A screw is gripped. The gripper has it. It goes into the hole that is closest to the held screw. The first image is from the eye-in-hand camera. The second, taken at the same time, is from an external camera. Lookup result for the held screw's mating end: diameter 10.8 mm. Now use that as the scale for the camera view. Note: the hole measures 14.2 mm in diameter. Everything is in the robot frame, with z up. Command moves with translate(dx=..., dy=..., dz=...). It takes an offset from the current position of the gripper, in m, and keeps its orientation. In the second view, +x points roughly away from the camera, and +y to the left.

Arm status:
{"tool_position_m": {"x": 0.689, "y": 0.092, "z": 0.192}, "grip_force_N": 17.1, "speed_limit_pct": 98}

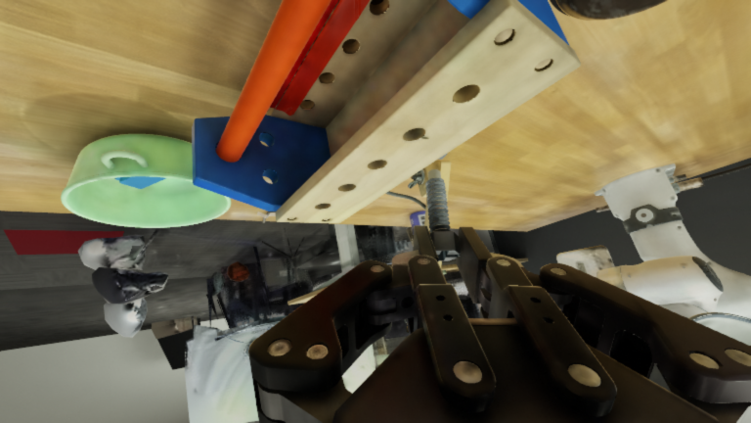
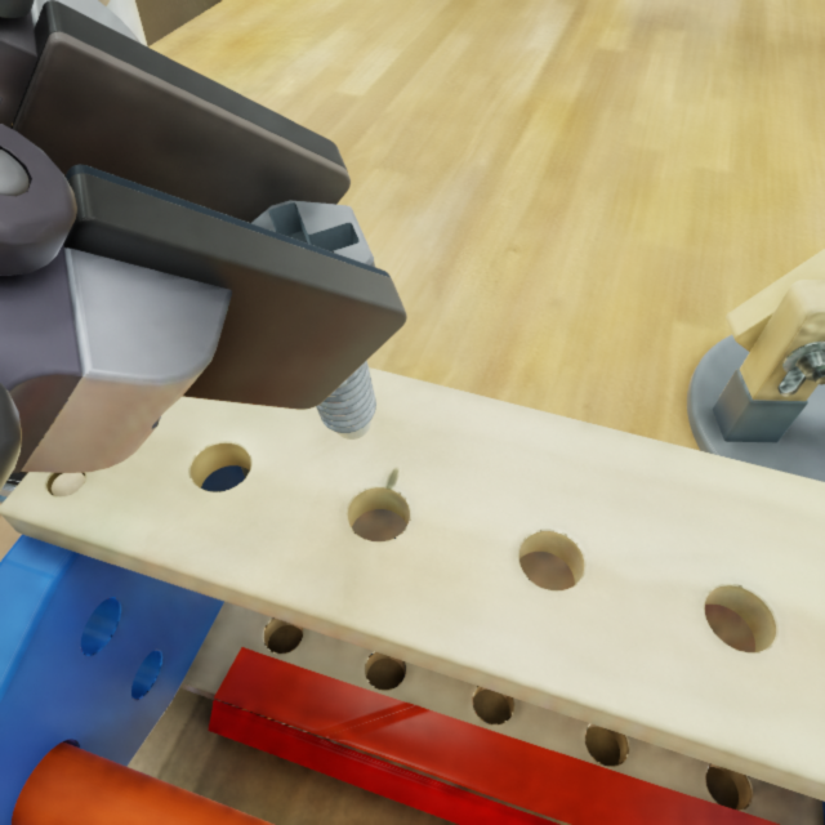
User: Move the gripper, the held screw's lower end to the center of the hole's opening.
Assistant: translate(dx=-0.003, dy=-0.005, dz=-0.028)
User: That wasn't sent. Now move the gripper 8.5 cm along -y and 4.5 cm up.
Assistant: translate(dx=0.000, dy=-0.085, dz=0.045)
